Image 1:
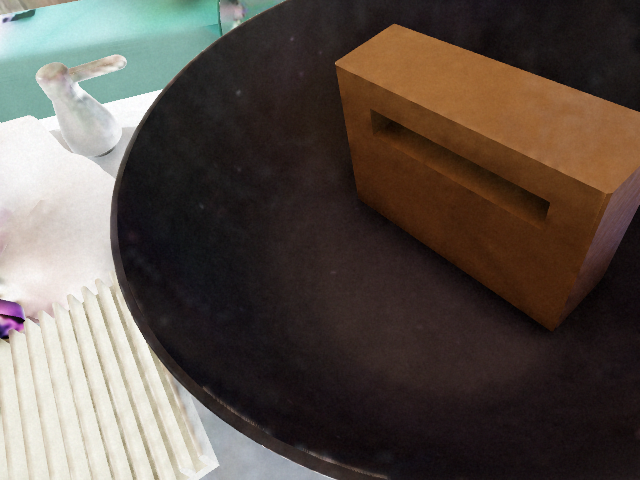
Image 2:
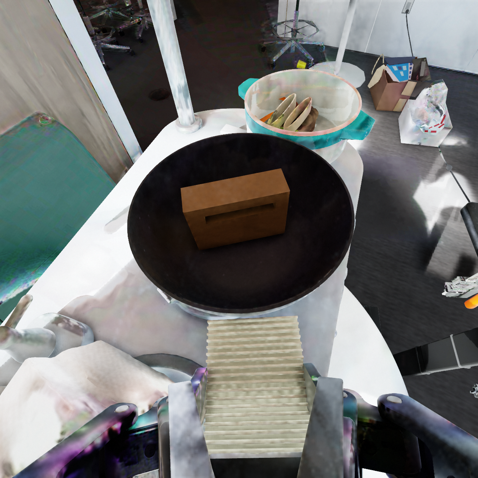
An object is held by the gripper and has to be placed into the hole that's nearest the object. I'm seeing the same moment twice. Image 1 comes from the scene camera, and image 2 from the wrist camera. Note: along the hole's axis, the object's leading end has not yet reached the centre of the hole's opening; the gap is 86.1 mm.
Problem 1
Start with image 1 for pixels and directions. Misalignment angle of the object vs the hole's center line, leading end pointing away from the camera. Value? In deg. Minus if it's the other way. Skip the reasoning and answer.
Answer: -6

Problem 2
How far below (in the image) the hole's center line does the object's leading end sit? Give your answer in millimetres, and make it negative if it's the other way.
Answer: -7.7

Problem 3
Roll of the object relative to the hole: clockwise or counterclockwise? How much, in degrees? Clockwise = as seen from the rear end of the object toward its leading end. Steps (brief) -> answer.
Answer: Across its leading end, its midline runs from (133, 270) to (212, 459)
Matched to the hole, that would run from (132, 269) to (213, 460)
So it's rolled about 1° counterclockwise
Final answer: 1° counterclockwise

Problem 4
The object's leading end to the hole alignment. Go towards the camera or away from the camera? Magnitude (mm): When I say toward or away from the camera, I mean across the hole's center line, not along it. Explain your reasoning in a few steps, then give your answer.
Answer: Image 1: leading end at (166, 349), hole at (447, 163)
Image 2: leading end at (252, 319), hole at (240, 213)
Let g be the gap along the axis, d the offset away from image 1's camera, and s the offset downward in image 1
s ≈ -7.7 mm
In image 1 it looks 73.4 mm out along the axis: 0.82 g + 0.57 d + 0.02 s = 73.4
In image 2 it looks -8.9 mm across the axis (right is positive): -0.64 d + 0.77 s = -8.9
Solving: g = 86.5 mm, d = 4.6 mm
Final answer: 4.6 mm towards
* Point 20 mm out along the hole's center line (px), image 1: (396, 205)
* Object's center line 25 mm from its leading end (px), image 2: (254, 362)
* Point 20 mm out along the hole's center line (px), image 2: (245, 233)
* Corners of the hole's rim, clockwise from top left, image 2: (203, 216), (275, 202), (275, 210), (206, 224)
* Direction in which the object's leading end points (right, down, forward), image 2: [-0.03, -0.85, 0.52]
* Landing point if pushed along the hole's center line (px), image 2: (229, 215)
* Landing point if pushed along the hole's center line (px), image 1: (422, 148)

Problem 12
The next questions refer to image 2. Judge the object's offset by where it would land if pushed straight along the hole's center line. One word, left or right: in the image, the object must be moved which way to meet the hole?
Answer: right

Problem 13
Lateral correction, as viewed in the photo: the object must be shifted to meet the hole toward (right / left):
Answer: Right
